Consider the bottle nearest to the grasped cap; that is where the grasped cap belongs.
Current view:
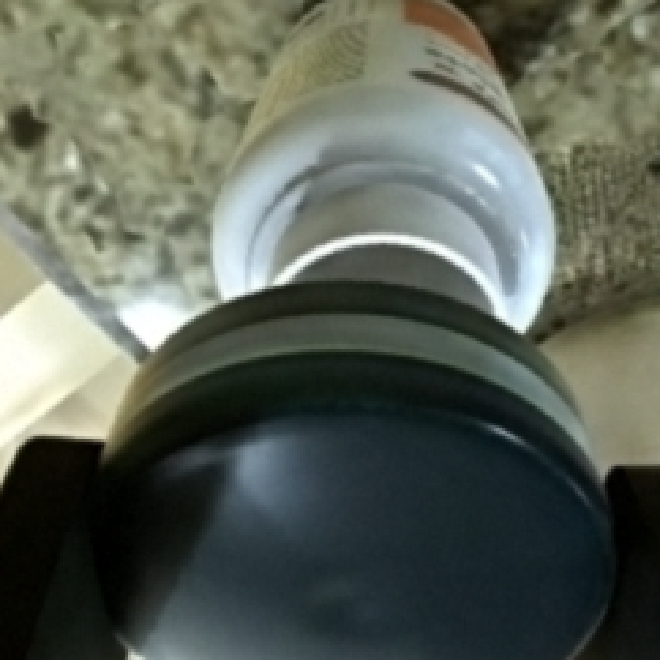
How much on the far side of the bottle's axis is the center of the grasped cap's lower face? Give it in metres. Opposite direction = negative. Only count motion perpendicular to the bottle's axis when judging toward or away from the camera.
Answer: -0.0097

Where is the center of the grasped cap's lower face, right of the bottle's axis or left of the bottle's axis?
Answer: left

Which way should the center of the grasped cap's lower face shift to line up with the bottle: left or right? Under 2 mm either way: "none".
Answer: right

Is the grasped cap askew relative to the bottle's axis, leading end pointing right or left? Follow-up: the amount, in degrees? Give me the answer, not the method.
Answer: left, 0.1°

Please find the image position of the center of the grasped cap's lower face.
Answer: (350, 483)

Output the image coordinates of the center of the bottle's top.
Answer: (382, 349)

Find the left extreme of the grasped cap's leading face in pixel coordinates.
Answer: (116, 470)

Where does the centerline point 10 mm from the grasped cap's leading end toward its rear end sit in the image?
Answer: (347, 572)

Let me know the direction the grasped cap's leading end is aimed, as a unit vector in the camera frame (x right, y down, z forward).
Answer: [-0.02, -0.44, 0.90]

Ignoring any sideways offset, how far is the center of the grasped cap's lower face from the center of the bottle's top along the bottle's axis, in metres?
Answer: 0.0343 m

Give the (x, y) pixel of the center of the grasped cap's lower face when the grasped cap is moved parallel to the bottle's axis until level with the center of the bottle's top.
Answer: (360, 279)

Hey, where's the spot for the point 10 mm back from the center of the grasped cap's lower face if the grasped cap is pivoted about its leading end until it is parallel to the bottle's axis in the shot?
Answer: (346, 572)

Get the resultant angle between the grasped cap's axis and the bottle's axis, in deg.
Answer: 0.2°
